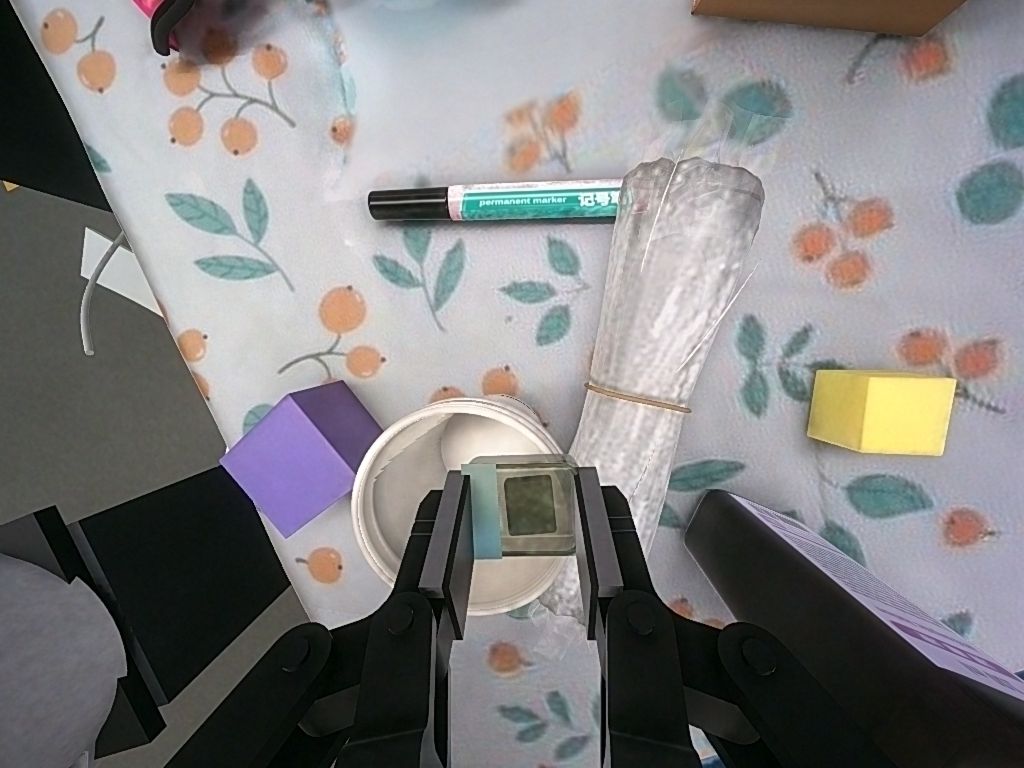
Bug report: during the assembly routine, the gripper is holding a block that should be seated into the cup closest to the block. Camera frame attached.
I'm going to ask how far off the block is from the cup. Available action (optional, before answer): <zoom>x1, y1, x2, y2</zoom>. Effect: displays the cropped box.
<zoom>240, 188, 820, 768</zoom>
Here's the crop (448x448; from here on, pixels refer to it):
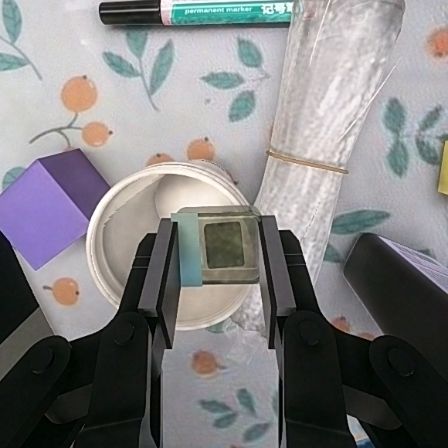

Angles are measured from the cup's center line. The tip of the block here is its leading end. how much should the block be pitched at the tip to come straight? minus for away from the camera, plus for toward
+5°

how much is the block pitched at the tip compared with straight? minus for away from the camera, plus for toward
-5°

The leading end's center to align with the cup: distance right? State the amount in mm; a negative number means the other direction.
-18

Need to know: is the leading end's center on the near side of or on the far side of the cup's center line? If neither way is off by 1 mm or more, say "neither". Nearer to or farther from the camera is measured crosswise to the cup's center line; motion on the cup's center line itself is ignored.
Near side

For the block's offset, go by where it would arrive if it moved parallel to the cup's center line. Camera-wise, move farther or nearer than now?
Farther

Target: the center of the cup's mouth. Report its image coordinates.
(171, 253)

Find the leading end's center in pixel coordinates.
(219, 237)

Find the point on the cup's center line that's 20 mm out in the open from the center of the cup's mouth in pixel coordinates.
(159, 278)

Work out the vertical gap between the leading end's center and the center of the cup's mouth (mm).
3

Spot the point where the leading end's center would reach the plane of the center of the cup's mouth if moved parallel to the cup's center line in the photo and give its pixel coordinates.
(220, 234)

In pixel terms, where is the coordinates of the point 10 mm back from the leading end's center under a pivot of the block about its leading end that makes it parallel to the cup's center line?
(218, 247)
